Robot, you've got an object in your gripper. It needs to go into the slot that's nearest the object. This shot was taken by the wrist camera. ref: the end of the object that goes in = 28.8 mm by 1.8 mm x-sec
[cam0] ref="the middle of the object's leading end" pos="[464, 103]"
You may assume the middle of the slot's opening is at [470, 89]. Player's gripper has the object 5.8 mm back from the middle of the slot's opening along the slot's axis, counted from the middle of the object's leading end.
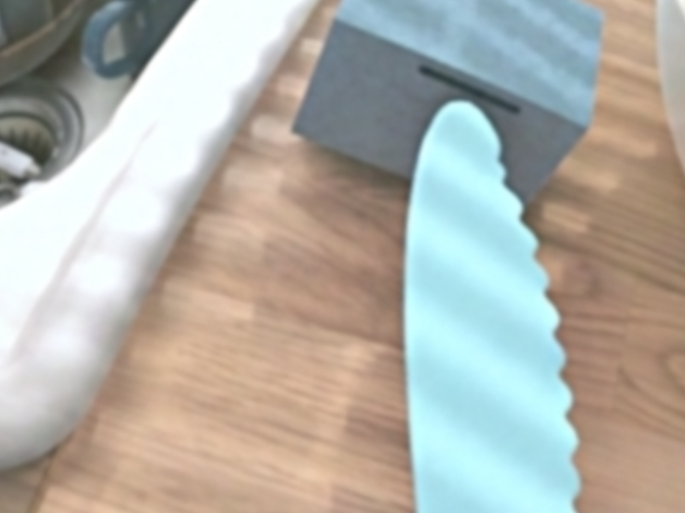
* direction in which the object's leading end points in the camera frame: [-0.02, -0.93, 0.36]
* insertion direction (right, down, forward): [0.18, -0.89, 0.42]
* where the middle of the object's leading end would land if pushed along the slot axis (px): [468, 89]
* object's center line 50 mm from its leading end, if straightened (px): [426, 245]
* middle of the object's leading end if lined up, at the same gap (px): [466, 103]
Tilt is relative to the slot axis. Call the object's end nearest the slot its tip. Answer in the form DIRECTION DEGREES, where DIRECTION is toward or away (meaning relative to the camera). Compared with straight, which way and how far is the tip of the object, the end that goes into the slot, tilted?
toward 2.3
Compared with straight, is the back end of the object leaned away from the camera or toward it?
Away from the camera
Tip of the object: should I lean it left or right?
Right.
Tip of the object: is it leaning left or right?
Left.
